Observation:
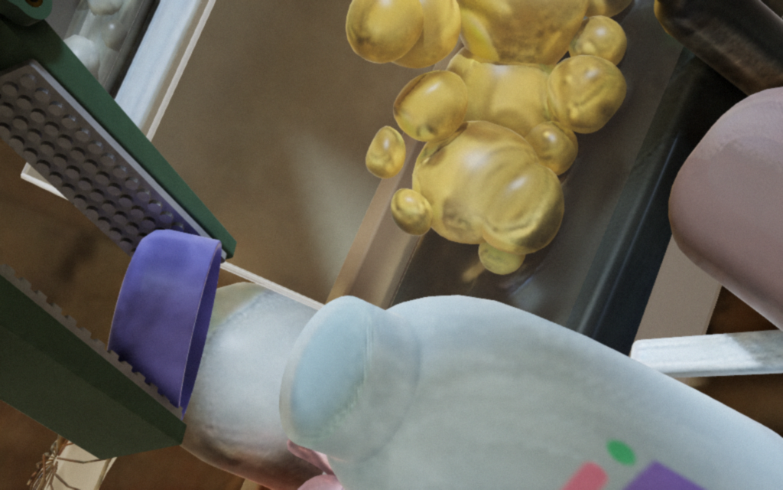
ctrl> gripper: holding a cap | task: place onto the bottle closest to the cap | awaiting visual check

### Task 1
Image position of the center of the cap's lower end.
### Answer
[200, 331]
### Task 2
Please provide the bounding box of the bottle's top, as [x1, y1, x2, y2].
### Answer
[279, 295, 374, 447]
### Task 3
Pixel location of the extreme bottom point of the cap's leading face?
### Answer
[179, 424]
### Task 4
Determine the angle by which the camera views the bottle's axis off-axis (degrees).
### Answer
59°
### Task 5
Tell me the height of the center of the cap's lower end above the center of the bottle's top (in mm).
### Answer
32.6 mm
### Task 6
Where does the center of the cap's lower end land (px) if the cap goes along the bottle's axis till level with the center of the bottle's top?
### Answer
[316, 377]
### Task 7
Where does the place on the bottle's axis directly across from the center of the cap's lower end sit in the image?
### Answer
[209, 323]
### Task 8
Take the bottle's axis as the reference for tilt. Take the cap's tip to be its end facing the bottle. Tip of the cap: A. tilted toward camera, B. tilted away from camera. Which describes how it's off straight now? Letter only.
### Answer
A
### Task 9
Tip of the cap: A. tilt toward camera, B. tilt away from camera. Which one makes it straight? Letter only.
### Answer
B
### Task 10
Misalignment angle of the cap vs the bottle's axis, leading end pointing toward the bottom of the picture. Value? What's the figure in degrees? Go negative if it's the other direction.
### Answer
-10
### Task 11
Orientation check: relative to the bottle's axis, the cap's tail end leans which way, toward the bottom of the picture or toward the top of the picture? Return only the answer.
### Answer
Down
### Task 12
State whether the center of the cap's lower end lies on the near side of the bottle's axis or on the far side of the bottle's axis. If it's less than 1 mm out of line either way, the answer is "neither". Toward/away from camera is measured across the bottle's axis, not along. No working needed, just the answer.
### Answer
Far side
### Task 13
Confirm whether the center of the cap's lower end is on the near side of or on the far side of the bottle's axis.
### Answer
Far side
